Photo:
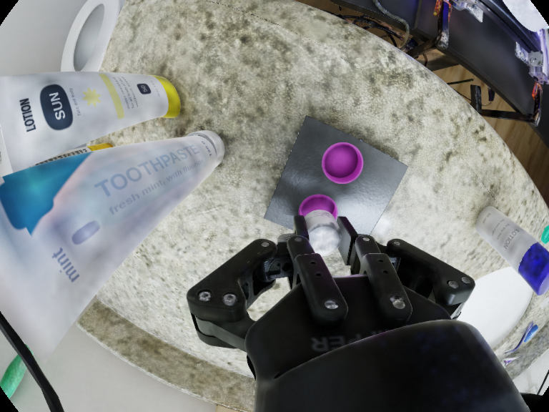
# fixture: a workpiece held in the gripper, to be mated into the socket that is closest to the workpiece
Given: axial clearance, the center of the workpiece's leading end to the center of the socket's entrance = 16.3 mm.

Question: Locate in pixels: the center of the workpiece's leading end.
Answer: [318, 226]
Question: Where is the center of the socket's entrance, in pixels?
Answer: [318, 213]
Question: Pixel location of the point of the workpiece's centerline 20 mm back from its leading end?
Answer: [322, 239]
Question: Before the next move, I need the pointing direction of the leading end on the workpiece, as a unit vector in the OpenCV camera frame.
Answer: [0.02, -0.37, 0.93]
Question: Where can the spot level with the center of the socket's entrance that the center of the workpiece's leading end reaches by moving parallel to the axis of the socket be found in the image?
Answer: [317, 217]
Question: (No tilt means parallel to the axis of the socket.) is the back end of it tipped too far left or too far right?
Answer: right
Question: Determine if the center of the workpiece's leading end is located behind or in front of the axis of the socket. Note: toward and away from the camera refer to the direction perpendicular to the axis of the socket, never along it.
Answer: behind
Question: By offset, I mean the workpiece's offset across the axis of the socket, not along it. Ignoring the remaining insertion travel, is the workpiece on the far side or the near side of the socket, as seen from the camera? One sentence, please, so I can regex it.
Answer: It is on the far side.
